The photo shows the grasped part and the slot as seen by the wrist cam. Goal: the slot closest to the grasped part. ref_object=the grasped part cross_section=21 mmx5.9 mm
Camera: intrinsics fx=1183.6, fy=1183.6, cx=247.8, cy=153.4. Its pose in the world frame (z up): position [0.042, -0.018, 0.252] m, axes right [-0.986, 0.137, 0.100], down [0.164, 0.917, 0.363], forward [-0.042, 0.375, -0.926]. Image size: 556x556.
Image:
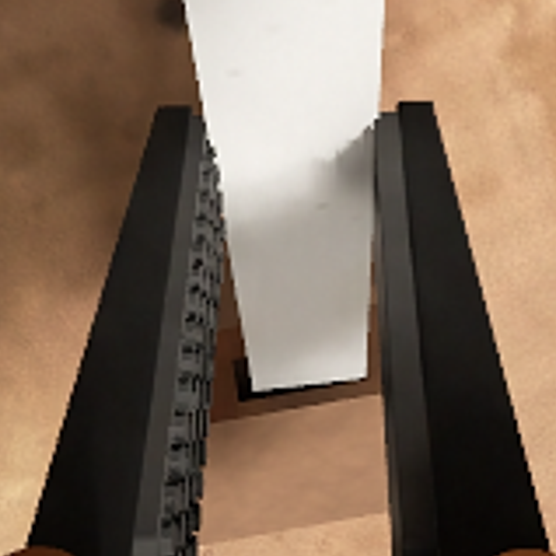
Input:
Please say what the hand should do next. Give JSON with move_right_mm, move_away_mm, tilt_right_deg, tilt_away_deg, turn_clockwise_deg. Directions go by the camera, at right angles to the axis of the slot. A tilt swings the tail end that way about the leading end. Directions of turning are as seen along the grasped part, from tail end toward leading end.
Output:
{"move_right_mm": -1.5, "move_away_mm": 2.8, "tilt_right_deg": 0, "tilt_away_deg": 13, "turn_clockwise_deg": -4}

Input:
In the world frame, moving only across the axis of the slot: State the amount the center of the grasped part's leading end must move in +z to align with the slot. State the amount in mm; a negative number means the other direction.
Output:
-3

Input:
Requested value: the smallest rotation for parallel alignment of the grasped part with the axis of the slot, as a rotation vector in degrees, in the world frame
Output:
[13, 0, -1]

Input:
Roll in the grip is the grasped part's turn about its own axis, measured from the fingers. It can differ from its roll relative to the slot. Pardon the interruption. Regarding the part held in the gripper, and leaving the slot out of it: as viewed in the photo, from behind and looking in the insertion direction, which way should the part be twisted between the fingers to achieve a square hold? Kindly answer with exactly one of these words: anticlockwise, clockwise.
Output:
clockwise

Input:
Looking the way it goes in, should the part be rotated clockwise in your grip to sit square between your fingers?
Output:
Yes

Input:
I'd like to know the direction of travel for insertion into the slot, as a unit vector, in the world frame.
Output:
[0.00, 0.92, -0.39]

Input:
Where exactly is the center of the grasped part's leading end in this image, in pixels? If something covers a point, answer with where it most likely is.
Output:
(307, 369)

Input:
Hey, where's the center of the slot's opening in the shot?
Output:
(299, 369)

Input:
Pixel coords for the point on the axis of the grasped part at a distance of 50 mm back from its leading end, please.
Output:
(299, 248)

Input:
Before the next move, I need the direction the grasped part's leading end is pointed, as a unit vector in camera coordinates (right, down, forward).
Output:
[0.07, 0.52, 0.85]

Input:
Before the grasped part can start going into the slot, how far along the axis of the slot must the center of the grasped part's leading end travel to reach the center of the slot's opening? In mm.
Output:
4 mm

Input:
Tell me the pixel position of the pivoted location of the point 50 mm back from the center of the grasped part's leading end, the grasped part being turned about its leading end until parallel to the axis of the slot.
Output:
(290, 187)

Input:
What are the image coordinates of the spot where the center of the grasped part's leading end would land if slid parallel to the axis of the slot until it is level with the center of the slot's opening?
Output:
(308, 381)

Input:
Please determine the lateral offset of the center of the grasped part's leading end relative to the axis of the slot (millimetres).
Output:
3 mm
